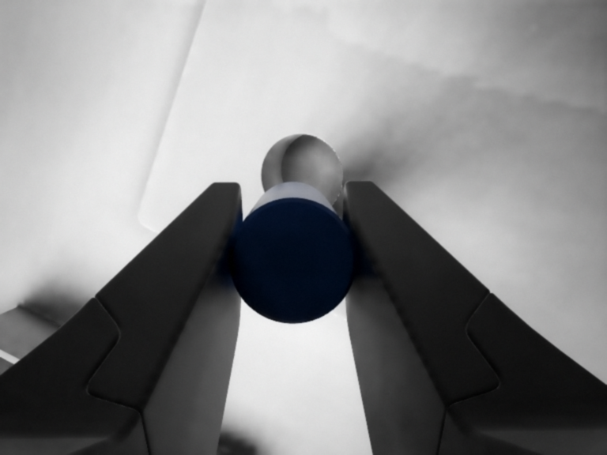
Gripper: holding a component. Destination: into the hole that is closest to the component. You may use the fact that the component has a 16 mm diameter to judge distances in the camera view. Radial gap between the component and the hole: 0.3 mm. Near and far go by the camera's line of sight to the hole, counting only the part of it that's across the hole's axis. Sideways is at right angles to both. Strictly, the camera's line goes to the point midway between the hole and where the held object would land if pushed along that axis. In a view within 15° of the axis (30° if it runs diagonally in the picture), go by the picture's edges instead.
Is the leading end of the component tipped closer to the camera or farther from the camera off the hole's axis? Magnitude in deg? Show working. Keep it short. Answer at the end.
Leading end at x=292, y=222
30 mm back along its center line: x=292, y=242
If it were straight, that would be at x=239, y=253
The difference has a component of 50.2 px closer to the camera
At about 6.12 px/mm, that's 50.2 / 6.12 = 8.2 mm
Its back end leans asin(8.2 / 30) = 16° that way, so its leading end points farther from the camera
Answer: 16 deg farther

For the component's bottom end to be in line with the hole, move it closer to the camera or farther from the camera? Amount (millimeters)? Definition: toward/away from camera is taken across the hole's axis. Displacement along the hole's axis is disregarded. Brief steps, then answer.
Leading end at x=292, y=222, hole at x=301, y=176
Gap along the axis ≈ 6.4 mm
Pushed straight in, it lands at x=301, y=217
Its miss has a component of 17.7 px farther from the camera
Scale that way ≈ 4.74 px/mm
Offset = 17.7 / 4.74 = 3.7 mm
Answer: 3.7 mm closer
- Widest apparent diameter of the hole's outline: 84 px
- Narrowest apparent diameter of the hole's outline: 80 px
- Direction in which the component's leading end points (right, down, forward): [-0.02, -0.11, 0.99]
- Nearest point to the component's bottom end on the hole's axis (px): x=292, y=179
